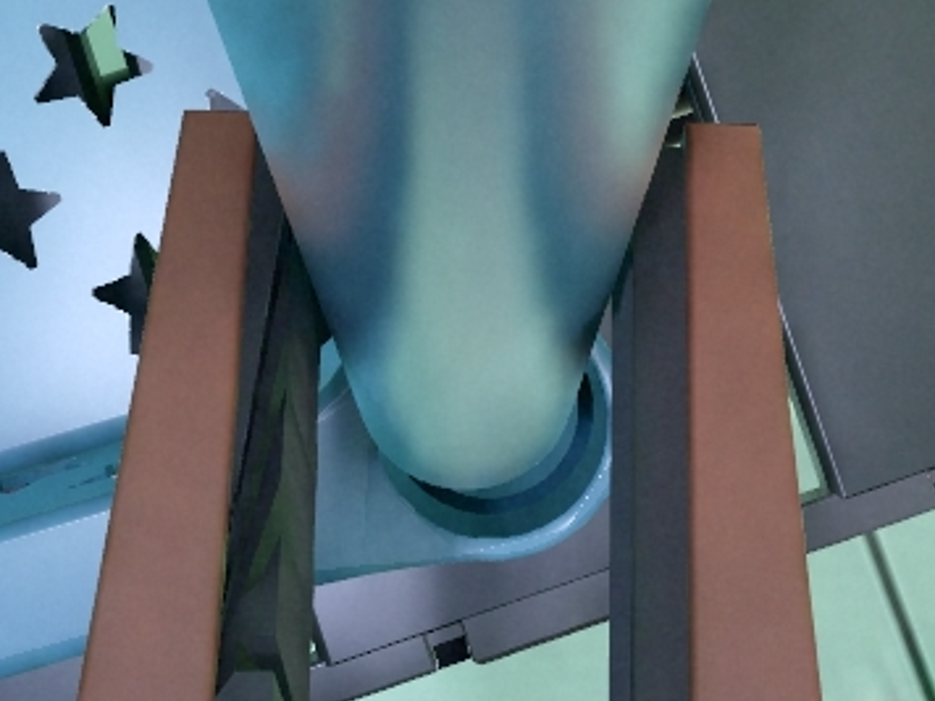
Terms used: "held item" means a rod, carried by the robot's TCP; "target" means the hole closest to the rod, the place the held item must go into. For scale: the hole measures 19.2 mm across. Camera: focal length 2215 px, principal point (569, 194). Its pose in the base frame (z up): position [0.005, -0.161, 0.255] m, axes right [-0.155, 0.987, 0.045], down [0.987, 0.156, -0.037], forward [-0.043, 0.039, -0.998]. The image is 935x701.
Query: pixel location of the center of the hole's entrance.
(491, 421)

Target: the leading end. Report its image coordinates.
(466, 383)

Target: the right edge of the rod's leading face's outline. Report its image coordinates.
(574, 383)

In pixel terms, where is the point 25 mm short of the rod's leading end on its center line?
(465, 315)

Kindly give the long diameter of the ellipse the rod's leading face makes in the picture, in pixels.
218

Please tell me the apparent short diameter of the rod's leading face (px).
213

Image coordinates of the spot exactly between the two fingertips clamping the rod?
(472, 218)

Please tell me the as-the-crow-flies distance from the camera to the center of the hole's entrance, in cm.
18.6 cm

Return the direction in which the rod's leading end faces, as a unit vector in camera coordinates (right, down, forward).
[-0.04, 0.27, 0.96]

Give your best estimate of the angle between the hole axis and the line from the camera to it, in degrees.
4

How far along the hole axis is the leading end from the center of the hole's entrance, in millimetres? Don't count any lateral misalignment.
Can't tell exactly from nearly end-on: about 0 to 17 mm. A look from the side would settle it.

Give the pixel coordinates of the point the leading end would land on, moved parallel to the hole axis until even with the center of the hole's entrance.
(466, 380)

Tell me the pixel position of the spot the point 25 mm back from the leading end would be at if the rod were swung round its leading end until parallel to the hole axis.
(465, 401)

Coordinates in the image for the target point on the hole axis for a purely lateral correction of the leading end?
(492, 426)

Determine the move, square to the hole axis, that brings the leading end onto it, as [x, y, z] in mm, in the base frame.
[3.1, 2.6, 0.0]

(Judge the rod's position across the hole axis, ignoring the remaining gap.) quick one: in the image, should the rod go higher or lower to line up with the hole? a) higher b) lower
b

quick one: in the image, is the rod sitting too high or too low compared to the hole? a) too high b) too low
a

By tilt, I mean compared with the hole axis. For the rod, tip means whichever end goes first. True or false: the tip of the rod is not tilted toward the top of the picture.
True

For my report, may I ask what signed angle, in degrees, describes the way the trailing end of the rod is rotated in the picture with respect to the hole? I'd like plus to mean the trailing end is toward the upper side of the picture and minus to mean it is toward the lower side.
+14°

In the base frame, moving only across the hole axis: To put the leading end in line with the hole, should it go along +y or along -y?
+y

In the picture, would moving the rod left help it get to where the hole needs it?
No

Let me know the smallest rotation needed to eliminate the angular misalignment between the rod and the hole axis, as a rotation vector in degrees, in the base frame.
[-2, 14, 0]
